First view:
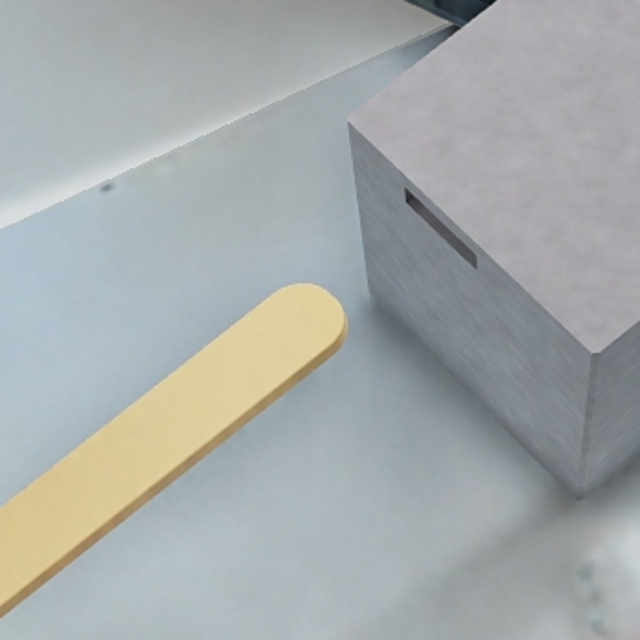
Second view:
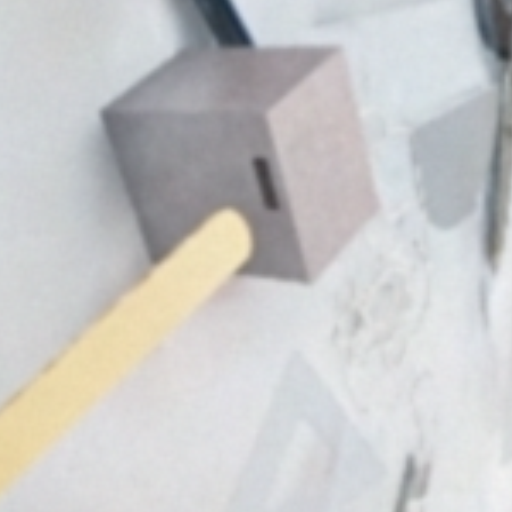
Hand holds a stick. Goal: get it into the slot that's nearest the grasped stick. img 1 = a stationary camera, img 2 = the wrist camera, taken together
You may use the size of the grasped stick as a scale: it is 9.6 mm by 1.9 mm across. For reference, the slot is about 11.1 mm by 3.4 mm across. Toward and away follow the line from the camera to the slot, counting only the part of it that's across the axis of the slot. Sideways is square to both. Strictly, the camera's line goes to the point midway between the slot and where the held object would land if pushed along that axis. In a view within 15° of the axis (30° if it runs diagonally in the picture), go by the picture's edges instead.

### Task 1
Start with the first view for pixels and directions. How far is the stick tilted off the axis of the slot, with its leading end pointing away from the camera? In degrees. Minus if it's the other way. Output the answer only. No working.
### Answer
-1
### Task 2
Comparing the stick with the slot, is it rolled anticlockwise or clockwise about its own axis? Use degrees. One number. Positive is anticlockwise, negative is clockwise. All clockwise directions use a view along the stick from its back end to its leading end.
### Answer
+14
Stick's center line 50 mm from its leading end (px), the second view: [62, 394]
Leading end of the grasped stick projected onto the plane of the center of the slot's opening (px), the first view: [442, 214]
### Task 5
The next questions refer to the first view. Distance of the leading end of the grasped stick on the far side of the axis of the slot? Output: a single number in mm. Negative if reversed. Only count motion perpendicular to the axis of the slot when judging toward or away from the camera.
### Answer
-3
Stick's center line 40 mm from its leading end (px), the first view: [22, 544]
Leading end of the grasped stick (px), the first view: [334, 299]
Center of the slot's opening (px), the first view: [440, 228]
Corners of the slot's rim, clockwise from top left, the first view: [404, 186], [476, 255], [476, 270], [405, 202]
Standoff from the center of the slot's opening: 14 mm
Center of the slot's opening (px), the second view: [266, 183]
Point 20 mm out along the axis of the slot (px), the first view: [291, 345]
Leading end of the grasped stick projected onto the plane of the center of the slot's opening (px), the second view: [281, 186]
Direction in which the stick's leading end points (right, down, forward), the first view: [0.79, -0.61, 0.08]
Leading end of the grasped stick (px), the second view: [241, 226]
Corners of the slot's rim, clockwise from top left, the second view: [251, 157], [266, 157], [280, 210], [265, 208]
